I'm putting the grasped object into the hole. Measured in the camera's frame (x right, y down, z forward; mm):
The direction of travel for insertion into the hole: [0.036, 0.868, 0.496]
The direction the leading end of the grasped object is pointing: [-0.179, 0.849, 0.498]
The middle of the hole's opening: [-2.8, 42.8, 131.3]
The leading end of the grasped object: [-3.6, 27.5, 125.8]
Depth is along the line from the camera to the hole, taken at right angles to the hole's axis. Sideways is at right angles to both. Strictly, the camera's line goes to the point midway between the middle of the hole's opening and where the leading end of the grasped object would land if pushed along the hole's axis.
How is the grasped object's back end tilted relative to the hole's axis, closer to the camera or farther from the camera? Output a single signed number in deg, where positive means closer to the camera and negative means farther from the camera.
2

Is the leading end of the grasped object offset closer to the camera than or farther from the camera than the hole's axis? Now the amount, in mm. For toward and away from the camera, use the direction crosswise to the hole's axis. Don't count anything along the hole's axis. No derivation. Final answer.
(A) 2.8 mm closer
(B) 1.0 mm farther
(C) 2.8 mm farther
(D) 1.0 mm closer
C

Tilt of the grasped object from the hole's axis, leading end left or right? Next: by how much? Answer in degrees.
12 degrees left
